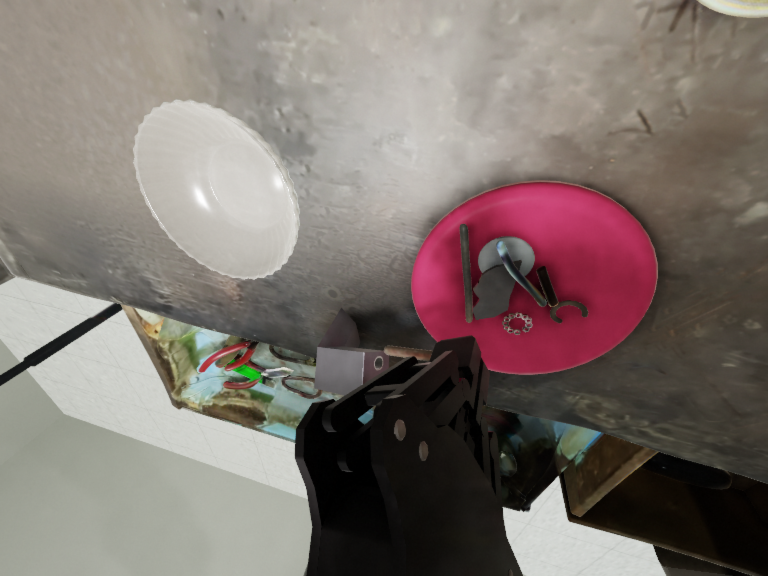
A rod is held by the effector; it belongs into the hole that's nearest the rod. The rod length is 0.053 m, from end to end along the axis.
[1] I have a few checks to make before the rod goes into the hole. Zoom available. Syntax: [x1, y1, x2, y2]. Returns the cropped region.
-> [340, 300, 440, 400]
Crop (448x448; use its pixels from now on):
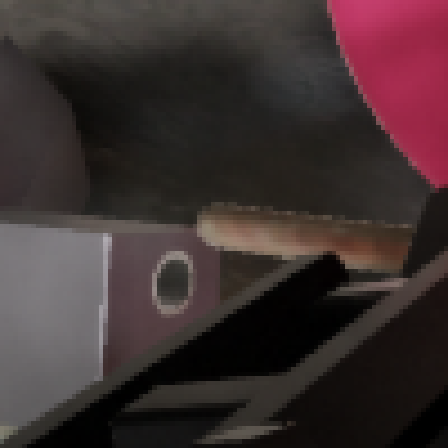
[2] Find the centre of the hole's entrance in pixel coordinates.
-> [173, 283]
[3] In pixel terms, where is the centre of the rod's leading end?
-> [202, 223]
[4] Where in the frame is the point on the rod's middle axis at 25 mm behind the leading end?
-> [367, 244]
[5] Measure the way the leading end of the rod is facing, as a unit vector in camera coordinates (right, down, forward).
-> [-0.70, 0.05, 0.71]
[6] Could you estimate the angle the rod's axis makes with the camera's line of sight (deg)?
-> 45 degrees
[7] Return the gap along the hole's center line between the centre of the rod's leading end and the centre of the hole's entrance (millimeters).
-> 10.0 mm
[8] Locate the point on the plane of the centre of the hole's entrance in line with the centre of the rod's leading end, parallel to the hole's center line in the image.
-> [138, 216]
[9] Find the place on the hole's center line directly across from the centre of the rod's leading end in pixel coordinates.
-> [237, 292]
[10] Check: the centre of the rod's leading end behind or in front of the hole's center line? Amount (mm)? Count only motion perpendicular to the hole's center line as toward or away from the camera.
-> In front, 8.7 mm
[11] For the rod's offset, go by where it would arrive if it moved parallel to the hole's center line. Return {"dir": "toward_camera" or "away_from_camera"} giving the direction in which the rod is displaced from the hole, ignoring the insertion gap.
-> {"dir": "toward_camera"}
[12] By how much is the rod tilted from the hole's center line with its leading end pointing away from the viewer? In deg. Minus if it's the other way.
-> 8
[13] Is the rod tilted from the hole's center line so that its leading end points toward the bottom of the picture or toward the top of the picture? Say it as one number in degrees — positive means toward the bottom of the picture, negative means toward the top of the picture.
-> -1
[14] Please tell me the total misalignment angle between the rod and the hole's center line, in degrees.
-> 8 degrees
